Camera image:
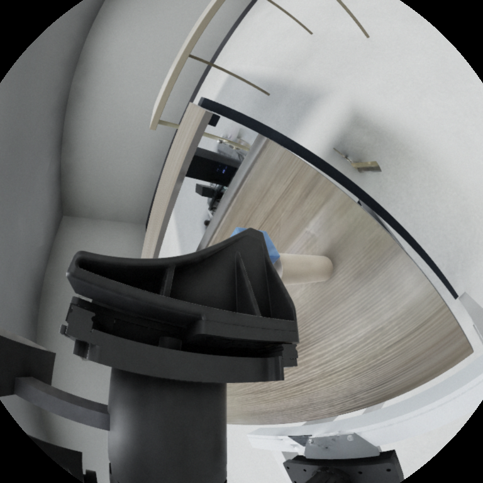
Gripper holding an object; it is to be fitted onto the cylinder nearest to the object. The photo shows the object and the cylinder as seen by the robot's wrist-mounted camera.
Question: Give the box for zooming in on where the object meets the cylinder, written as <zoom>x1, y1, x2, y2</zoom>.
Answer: <zoom>220, 180, 340, 300</zoom>
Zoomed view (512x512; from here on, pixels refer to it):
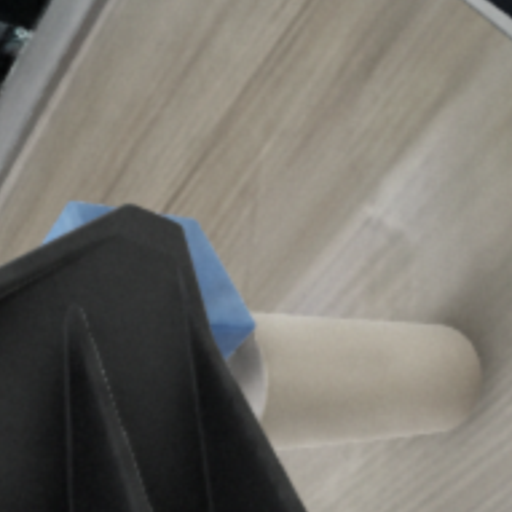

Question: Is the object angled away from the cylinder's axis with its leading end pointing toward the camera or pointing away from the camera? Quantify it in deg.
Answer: Toward, 1°

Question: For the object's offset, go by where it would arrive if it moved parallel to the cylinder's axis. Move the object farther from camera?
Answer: Yes

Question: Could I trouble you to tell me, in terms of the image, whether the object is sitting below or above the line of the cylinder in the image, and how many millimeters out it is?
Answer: Above, 12 mm

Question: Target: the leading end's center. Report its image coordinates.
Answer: [183, 320]

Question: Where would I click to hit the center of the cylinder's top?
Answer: [212, 383]

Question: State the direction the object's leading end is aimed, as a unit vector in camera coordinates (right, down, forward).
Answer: [0.82, 0.08, 0.57]

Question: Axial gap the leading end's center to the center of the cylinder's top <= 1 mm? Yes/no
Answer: No

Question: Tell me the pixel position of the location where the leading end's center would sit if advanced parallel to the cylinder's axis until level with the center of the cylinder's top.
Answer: [225, 322]
